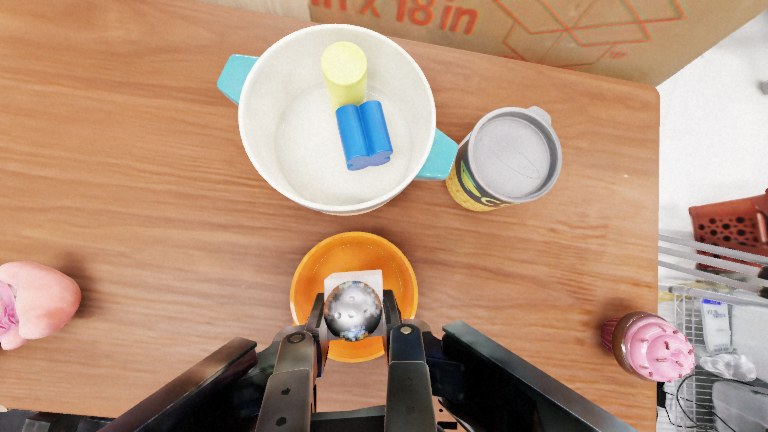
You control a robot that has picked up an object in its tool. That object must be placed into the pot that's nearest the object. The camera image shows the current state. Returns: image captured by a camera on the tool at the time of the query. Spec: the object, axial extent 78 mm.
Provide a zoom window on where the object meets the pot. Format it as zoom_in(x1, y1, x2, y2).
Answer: zoom_in(230, 180, 480, 430)
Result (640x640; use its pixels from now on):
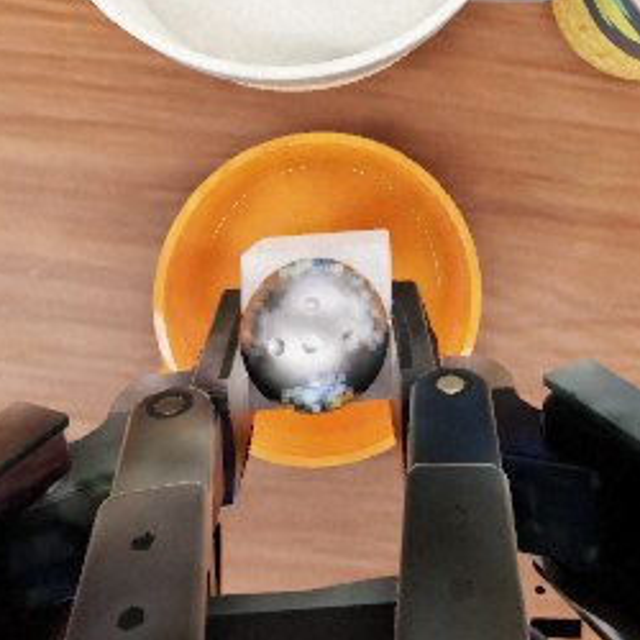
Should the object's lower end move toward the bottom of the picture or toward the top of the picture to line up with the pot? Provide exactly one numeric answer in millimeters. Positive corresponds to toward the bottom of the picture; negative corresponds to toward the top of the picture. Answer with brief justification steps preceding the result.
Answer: Leading end at (328, 299), pot at (320, 295)
Gap along the axis ≈ 4.7 mm
Pushed straight in, it lands at (328, 296)
Its miss has a component of 1.2 px toward the bottom of the picture
Scale that way ≈ 3.73 px/mm
Offset = 1.2 / 3.73 = 0.3 mm
=> -0.3
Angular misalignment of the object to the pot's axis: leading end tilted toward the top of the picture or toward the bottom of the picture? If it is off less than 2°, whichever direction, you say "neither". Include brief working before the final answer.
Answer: Leading end at (328, 299)
50 mm back along its center line: (320, 321)
If it were straight, that would be at (325, 346)
The difference has a component of 24.5 px toward the top of the picture
At about 5.22 px/mm, that's 24.5 / 5.22 = 4.7 mm
Its back end leans asin(4.7 / 50) = 5° that way, so its leading end points toward the bottom of the picture
=> Down
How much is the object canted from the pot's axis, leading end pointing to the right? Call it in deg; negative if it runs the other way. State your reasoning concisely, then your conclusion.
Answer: Leading end at (328, 299)
50 mm back along its center line: (320, 321)
If it were straight, that would be at (325, 346)
The difference has a component of 5.2 px to the left
At about 5.08 px/mm, that's 5.2 / 5.08 = 1.0 mm
Its back end leans asin(1.0 / 50) = 1° that way, so its leading end points to the right
=> 1
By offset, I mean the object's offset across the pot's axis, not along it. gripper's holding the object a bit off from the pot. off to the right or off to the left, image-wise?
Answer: to the right
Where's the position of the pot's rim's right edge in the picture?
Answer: (471, 293)
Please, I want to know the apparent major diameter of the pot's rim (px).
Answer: 316
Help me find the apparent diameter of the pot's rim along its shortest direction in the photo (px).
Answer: 304
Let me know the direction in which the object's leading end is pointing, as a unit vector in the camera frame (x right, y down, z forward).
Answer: [-0.06, 0.20, 0.98]
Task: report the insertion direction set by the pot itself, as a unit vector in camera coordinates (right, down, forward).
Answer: [-0.08, 0.11, 0.99]
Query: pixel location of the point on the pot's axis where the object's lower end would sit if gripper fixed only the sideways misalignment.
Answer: (320, 298)
